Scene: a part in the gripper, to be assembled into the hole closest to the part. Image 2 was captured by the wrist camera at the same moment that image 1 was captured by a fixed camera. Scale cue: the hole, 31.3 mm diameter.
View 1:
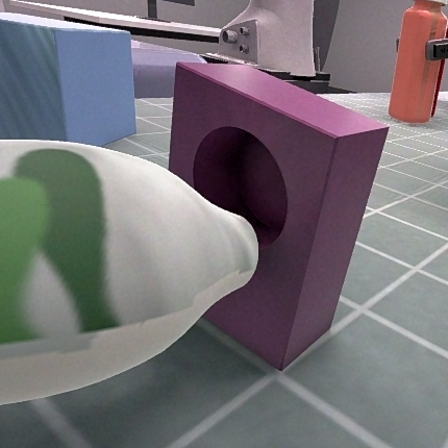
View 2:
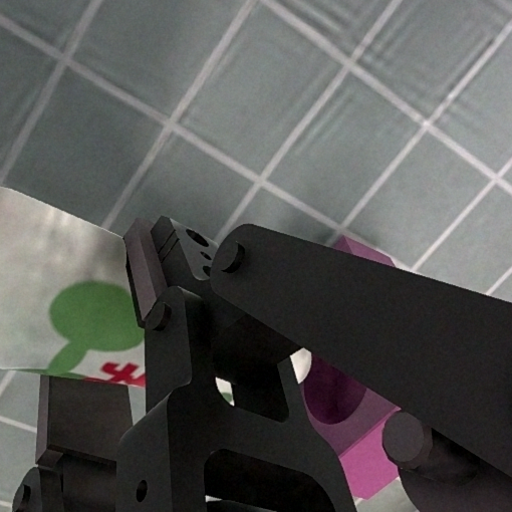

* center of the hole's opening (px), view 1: (237, 190)
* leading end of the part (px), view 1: (235, 251)
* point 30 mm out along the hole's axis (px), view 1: (109, 228)
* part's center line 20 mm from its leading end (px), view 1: (147, 257)
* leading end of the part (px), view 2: (292, 360)
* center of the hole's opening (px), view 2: (334, 373)
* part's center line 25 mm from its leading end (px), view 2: (241, 345)
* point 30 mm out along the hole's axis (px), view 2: (256, 344)
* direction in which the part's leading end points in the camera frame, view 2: [0.74, 0.33, 0.58]
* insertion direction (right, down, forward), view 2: [0.87, 0.38, 0.31]
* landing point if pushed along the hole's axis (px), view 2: (310, 366)
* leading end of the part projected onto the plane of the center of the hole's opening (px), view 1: (259, 240)

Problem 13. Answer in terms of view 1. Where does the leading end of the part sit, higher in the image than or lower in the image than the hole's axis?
lower

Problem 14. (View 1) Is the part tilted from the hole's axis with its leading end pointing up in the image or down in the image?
down

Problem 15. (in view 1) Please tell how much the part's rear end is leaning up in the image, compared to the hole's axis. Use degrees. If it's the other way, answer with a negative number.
16.9

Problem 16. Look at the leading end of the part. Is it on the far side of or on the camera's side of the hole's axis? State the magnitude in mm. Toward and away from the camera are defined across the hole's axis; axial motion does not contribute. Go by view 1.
0.6 mm to the camera's side

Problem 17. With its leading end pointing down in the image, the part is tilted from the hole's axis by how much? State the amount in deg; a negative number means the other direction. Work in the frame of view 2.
-2.5

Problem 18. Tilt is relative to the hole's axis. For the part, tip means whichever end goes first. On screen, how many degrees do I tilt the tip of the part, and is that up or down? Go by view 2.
2.5°, down
